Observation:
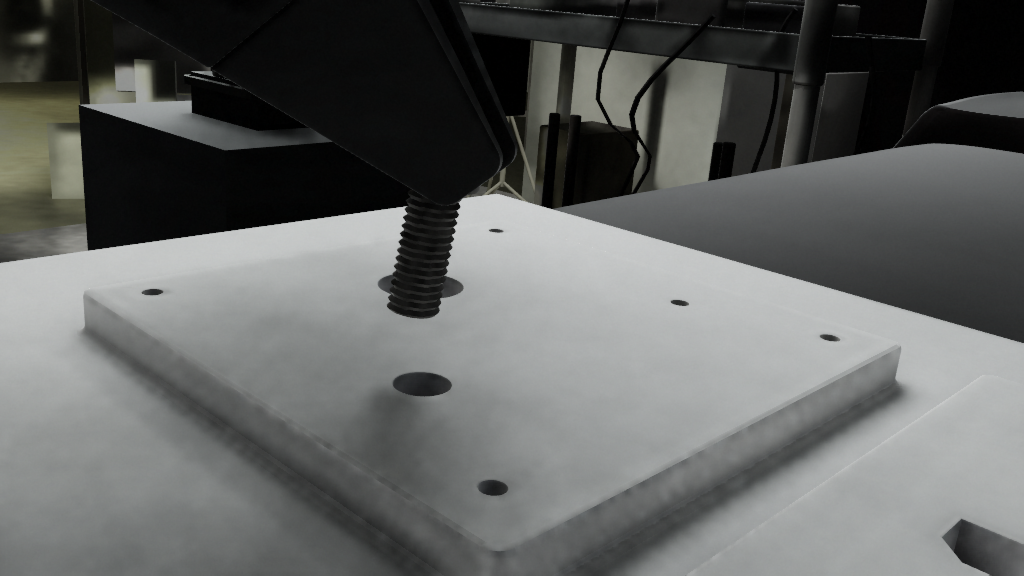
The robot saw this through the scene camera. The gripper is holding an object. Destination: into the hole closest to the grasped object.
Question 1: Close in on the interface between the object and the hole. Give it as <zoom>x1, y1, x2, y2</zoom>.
<zoom>200, 120, 500, 420</zoom>
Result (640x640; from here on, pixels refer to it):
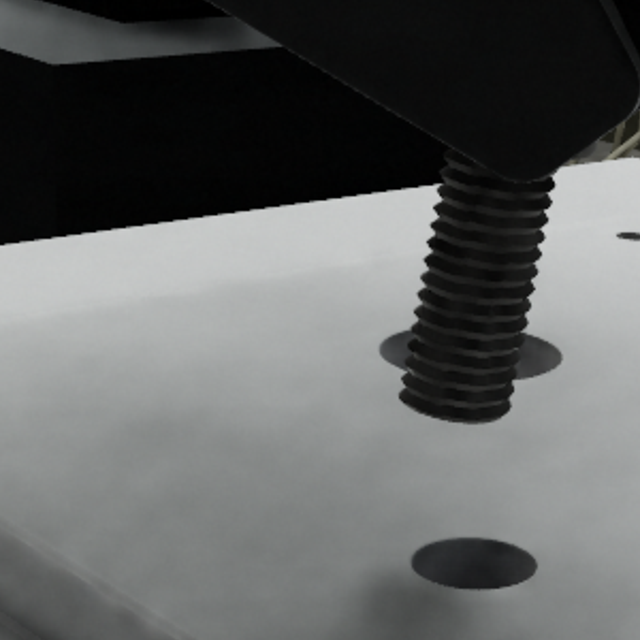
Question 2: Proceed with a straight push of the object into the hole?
No. Swing the object's rear end 8° left, pivoting on its lower end. Move the object 2.0 mm right and 5.3 mm to the near side. Then push it straight in.
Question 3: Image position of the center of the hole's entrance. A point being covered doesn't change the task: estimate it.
(474, 561)
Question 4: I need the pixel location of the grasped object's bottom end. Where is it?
(453, 406)
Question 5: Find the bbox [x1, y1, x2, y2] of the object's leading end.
[398, 386, 508, 426]
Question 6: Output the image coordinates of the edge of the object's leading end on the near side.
(452, 424)
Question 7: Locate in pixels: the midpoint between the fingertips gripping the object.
(600, 136)
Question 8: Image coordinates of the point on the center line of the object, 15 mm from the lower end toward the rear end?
(492, 208)
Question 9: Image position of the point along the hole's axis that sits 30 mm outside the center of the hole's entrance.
(495, 153)
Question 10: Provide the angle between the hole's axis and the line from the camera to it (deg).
66°
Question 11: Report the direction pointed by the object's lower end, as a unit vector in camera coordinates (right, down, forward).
[-0.21, 0.94, 0.26]
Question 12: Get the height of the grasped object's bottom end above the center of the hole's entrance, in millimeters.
10.0 mm
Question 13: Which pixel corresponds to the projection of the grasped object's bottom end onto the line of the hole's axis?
(480, 432)
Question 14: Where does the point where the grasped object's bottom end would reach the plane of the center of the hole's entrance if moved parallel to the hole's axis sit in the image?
(447, 532)
